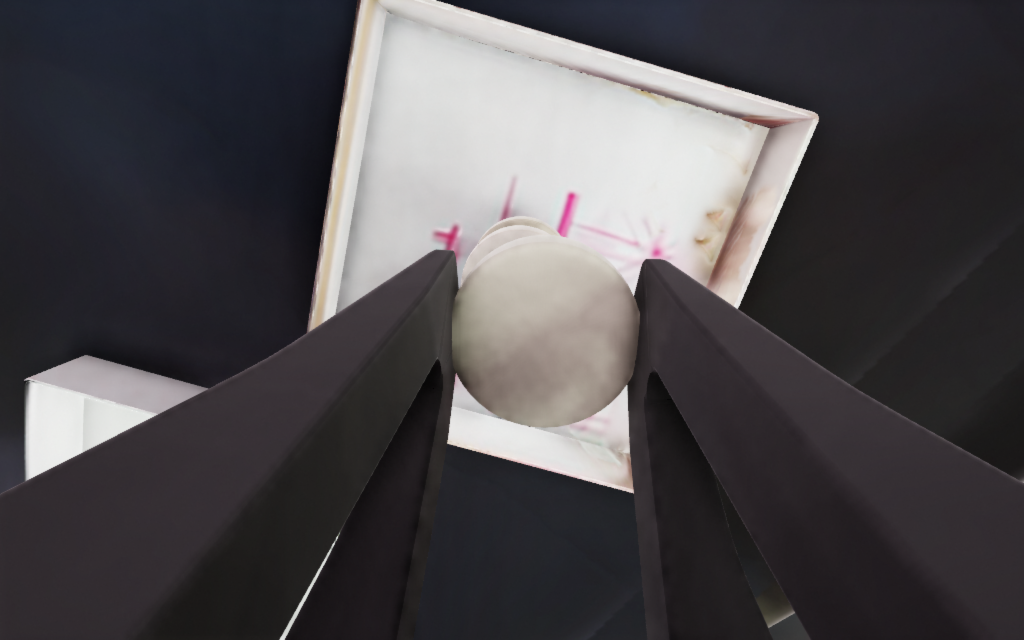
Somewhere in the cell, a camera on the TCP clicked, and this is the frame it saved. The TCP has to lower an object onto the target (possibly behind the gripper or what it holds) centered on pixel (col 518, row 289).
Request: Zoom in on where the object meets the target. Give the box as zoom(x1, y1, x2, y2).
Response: zoom(410, 170, 710, 470)
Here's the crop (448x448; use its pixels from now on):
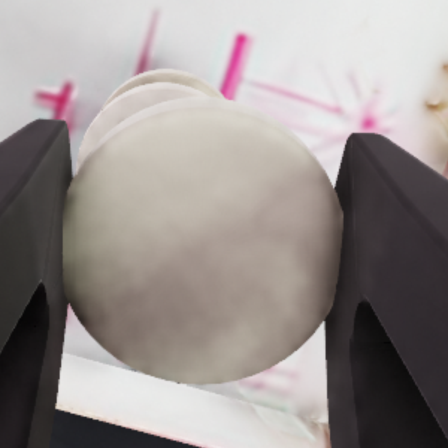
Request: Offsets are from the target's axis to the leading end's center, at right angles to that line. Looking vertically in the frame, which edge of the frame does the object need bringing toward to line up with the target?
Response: The bottom edge
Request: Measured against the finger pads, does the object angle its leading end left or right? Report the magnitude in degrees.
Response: 0°
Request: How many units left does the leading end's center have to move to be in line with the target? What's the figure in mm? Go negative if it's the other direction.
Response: 5
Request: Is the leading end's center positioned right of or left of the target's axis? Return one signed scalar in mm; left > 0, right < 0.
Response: -5
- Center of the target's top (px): (162, 178)
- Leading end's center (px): (198, 224)
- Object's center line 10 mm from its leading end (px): (199, 254)
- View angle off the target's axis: 13°
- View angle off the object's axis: 16°
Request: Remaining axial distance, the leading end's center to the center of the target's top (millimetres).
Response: Can't tell exactly when looking along the axis: roughly 25 to 36 mm. A side view would settle it.
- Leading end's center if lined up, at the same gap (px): (151, 250)
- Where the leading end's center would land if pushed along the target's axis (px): (195, 159)
